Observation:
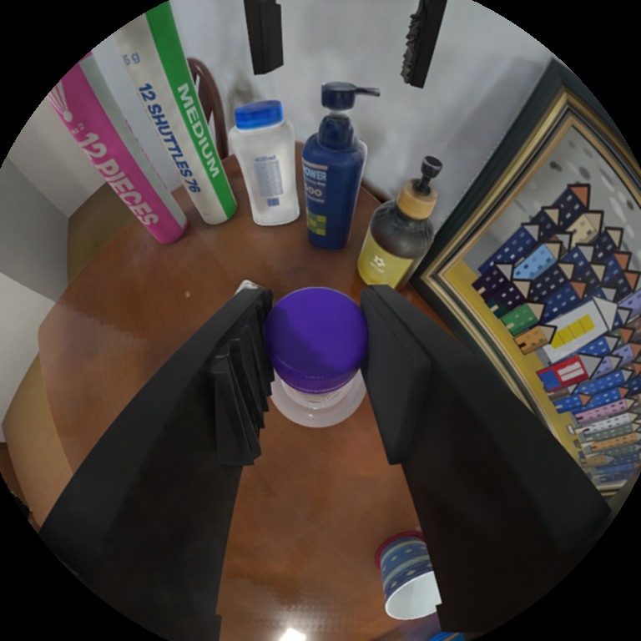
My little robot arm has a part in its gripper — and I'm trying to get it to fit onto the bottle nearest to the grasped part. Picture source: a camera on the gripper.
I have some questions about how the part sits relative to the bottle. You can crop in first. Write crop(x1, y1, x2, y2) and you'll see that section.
crop(230, 260, 390, 420)
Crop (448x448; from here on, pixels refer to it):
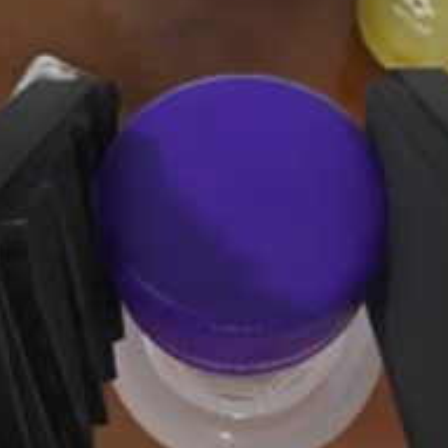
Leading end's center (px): (242, 256)
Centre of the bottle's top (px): (240, 302)
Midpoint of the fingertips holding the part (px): (240, 190)
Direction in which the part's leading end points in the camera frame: [-0.01, 0.53, 0.85]
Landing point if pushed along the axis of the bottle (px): (243, 262)
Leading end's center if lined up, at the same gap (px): (240, 299)
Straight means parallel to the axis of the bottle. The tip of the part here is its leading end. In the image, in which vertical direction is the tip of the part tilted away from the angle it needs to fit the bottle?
Down
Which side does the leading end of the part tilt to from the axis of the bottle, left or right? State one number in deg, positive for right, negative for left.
0
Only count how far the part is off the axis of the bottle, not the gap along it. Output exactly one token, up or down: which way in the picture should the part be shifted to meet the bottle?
down
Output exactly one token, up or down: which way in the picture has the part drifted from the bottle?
up
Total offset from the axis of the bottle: 5.1 mm
